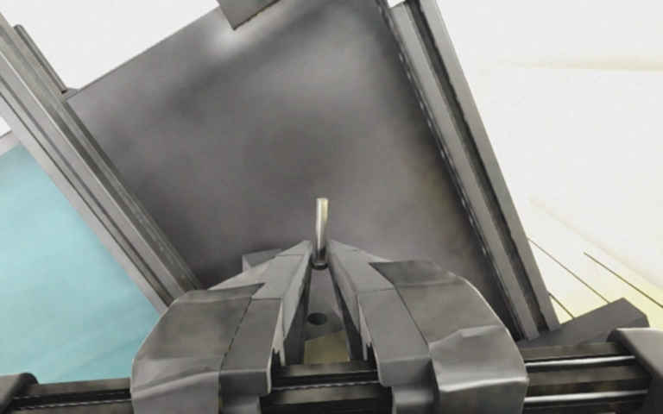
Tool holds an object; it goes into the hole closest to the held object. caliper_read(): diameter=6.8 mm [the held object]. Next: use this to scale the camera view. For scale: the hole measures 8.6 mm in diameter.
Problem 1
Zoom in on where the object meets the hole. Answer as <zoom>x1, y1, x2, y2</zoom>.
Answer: <zoom>220, 170, 420, 370</zoom>
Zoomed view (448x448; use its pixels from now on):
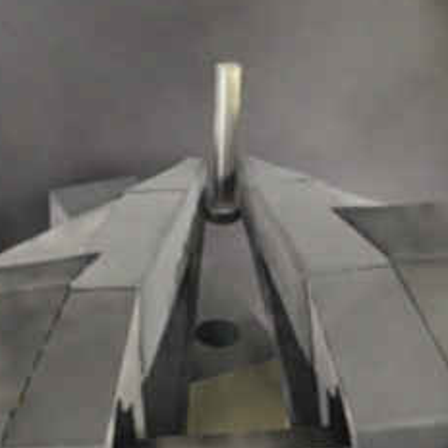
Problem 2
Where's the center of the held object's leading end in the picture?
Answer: [222, 217]
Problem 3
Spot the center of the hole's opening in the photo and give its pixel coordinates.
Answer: [217, 333]
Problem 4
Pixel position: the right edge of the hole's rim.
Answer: [240, 333]
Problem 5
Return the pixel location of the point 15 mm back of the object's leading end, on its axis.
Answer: [224, 140]
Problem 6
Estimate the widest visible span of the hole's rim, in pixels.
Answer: 47
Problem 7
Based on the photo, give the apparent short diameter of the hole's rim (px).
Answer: 28
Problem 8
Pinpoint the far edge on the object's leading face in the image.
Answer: [222, 208]
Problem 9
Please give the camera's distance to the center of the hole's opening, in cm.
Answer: 17.2 cm
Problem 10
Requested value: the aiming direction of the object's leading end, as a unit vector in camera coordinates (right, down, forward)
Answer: [-0.03, 0.95, 0.32]
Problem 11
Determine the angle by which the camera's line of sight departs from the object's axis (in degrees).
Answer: 63
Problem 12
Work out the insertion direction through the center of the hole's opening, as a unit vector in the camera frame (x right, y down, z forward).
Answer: [-0.04, 0.94, 0.34]
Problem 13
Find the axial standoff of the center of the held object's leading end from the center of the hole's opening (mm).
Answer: 21.2
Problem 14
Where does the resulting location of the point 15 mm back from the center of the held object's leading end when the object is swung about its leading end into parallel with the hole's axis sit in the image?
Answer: [224, 141]
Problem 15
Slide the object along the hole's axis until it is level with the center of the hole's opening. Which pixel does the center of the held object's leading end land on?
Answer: [219, 317]
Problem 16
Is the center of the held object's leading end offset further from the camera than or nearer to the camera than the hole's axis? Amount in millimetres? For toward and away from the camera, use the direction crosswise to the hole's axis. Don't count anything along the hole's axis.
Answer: 5.0 mm further
